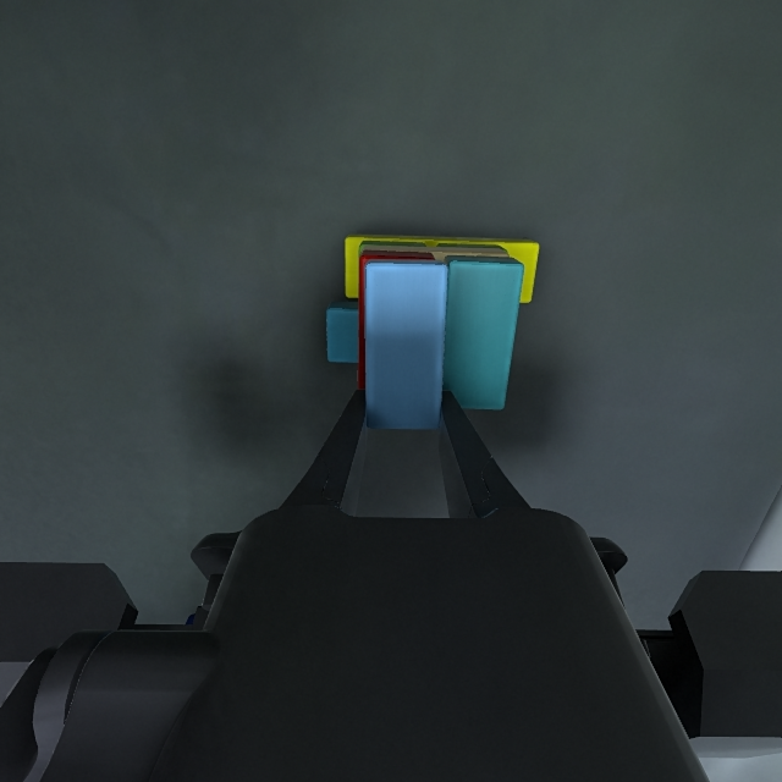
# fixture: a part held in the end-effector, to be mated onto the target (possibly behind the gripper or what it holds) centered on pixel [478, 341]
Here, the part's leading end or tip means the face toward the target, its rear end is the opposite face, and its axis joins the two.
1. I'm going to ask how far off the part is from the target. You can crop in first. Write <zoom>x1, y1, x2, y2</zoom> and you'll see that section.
<zoom>220, 180, 610, 570</zoom>
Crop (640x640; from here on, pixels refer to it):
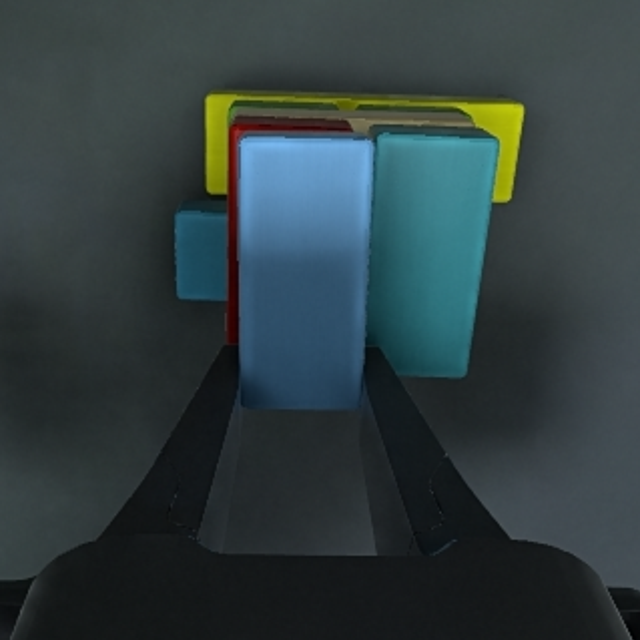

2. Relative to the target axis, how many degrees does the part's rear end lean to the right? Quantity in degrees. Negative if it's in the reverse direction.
2

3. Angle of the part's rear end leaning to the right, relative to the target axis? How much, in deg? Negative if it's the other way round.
2

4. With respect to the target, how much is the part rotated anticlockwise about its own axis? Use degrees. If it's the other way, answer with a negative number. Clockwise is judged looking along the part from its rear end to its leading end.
1

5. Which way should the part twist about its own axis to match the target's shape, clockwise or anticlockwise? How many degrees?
1° clockwise

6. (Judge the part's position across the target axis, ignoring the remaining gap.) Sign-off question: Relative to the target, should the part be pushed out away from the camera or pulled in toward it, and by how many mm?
Out away from the camera, 9.7 mm
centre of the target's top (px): (424,265)
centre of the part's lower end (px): (301,264)
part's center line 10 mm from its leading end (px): (302,275)
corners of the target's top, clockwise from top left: (374,132), (504,136), (468,380), (354,377)
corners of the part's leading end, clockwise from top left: (241,130), (367,131), (355,384), (243,383)
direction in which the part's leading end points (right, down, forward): [0.00, -0.33, 0.94]
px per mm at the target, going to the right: 4.6
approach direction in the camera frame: [0.00, -0.40, 0.91]
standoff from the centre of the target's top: 2.9 mm
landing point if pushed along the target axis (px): (301,260)
